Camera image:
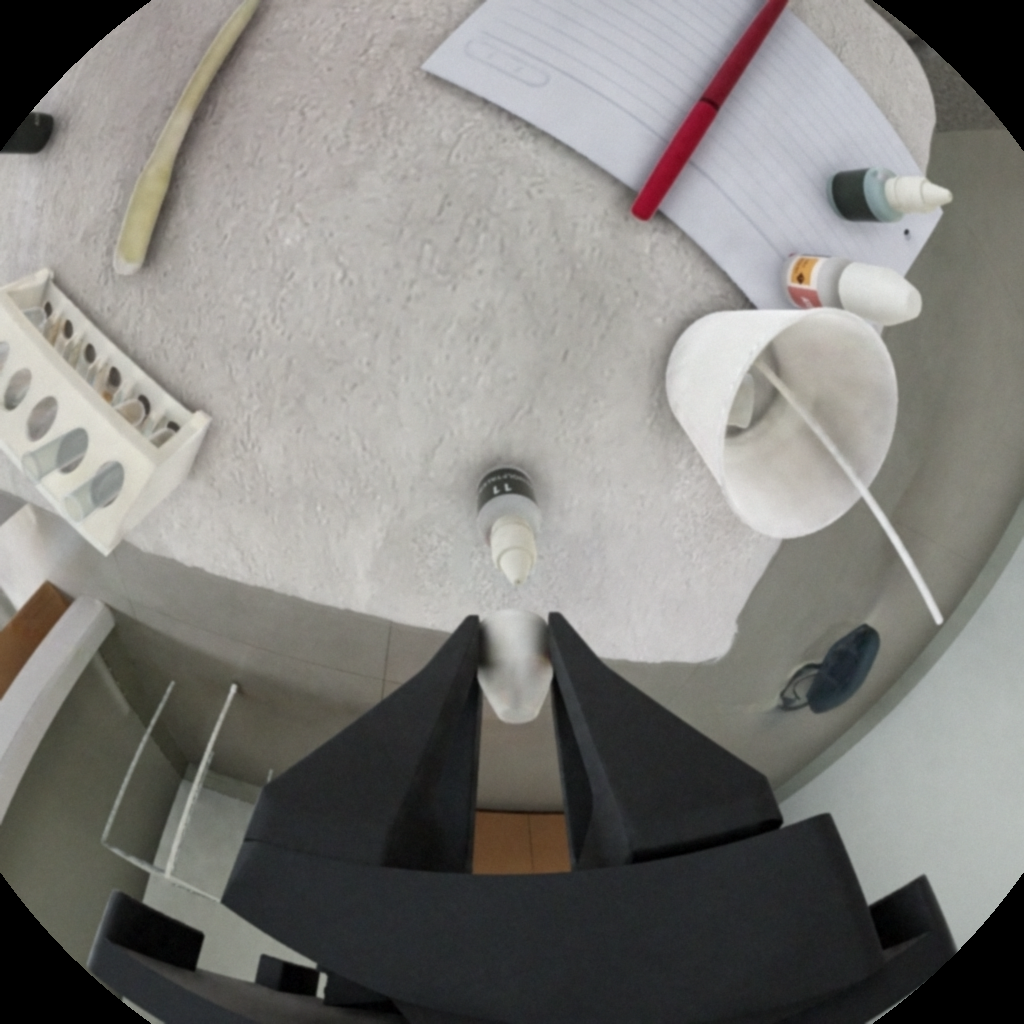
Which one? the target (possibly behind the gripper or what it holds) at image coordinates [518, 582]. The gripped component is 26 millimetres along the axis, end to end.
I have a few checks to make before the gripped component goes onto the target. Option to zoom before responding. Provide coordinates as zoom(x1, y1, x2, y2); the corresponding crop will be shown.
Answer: zoom(390, 520, 620, 750)
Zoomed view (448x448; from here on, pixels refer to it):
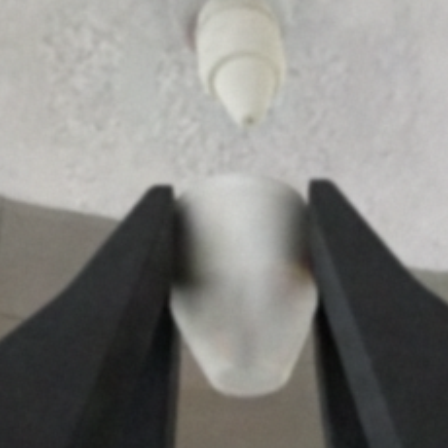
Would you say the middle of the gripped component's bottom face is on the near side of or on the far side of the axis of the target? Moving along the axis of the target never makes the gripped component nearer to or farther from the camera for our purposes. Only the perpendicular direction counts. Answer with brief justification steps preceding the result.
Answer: Leading end at [238, 218], target at [250, 120]
Gap along the axis ≈ 12.4 mm
Pushed straight on, it lands at [234, 157]
Its miss has a component of 35.2 px to the far side
Scale that way ≈ 5.1 px/mm
Offset = 35.2 / 5.1 = 6.9 mm
Final answer: Far side
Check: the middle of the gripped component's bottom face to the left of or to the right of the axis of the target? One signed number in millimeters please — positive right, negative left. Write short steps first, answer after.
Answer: Leading end at [238, 218], target at [250, 120]
Gap along the axis ≈ 12.4 mm
Pushed straight on, it lands at [234, 157]
Its miss has a component of 19.0 px left
Scale that way ≈ 6.85 px/mm
Offset = 19.0 / 6.85 = 2.8 mm
Final answer: -2.8
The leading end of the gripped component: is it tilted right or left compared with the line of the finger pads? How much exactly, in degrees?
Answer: 2° left
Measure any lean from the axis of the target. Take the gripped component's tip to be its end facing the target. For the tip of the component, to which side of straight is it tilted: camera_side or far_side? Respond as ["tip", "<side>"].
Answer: ["tip", "camera_side"]
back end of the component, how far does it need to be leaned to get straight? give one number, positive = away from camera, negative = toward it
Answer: -4°
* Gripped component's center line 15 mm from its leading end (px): [244, 309]
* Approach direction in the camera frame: [-0.05, -0.51, 0.86]
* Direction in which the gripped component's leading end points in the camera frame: [-0.05, -0.57, 0.82]
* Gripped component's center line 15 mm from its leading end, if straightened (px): [245, 303]
